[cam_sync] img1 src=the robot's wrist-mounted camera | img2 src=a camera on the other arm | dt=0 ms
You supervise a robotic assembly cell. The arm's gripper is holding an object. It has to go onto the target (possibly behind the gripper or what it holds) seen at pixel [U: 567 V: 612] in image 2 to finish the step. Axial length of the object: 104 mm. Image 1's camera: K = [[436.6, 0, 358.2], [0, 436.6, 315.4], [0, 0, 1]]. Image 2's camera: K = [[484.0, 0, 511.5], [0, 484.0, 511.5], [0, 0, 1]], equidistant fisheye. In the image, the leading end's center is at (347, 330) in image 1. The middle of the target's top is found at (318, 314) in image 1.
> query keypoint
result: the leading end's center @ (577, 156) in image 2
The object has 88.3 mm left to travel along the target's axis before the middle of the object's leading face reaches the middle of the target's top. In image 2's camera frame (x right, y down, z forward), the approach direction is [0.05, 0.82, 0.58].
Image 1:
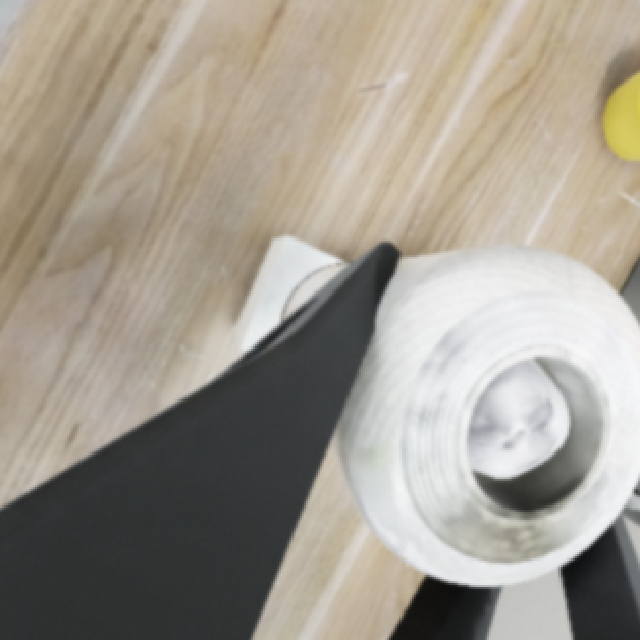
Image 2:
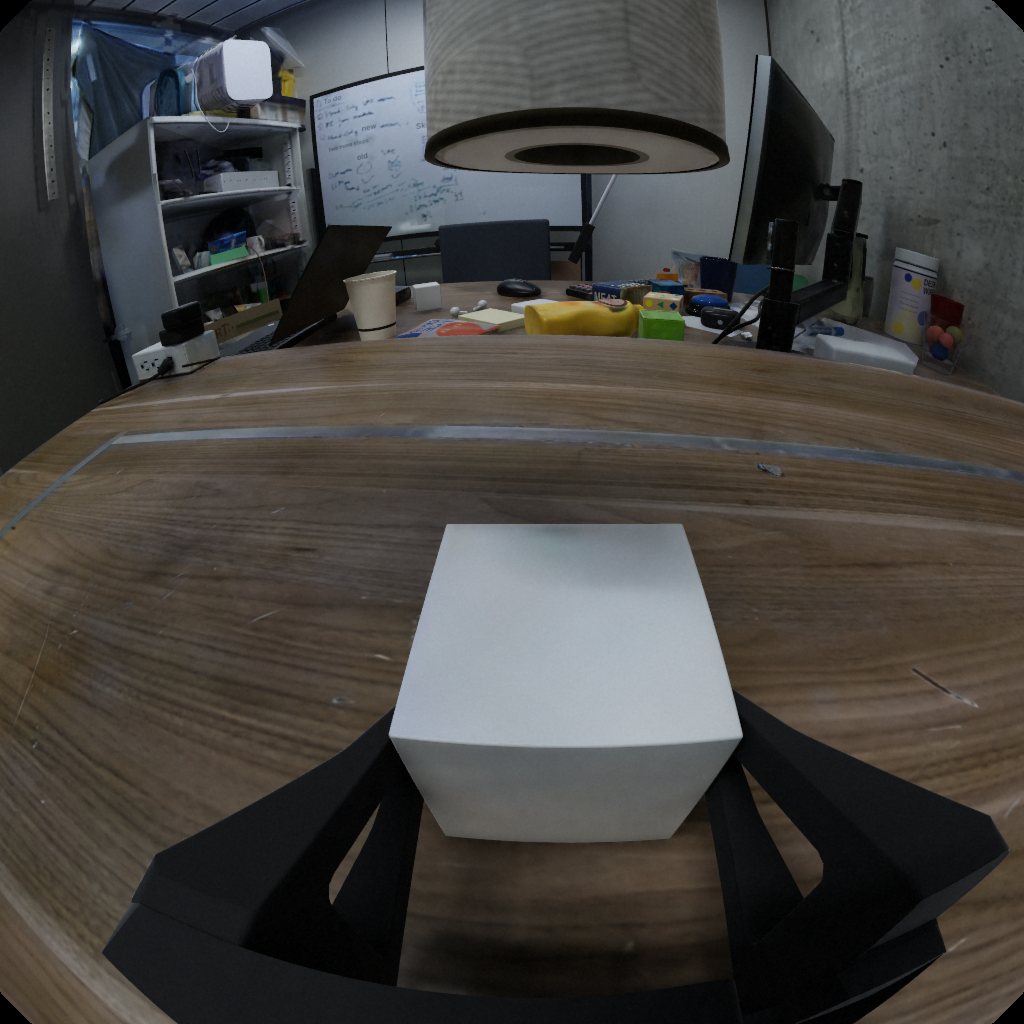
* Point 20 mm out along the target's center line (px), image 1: (327, 319)
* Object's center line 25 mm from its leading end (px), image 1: (367, 340)
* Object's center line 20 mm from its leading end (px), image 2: (573, 49)
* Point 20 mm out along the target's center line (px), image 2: (569, 541)
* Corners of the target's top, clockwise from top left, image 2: (445, 522), (683, 522), (746, 737), (385, 736)
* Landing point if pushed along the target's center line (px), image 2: (575, 577)
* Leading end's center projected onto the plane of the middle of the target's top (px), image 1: (302, 303)

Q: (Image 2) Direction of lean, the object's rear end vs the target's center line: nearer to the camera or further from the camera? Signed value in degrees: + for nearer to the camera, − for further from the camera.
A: -3.5

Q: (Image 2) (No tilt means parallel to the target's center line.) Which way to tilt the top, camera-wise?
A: Toward the camera.

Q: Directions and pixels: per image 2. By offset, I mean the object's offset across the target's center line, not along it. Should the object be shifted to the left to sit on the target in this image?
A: Yes

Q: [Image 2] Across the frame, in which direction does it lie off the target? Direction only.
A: right

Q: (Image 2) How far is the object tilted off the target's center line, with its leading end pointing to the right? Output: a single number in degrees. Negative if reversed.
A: -0.7

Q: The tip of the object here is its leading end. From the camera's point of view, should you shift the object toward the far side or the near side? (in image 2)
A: The near side

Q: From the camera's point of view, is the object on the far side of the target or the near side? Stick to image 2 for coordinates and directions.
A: The far side
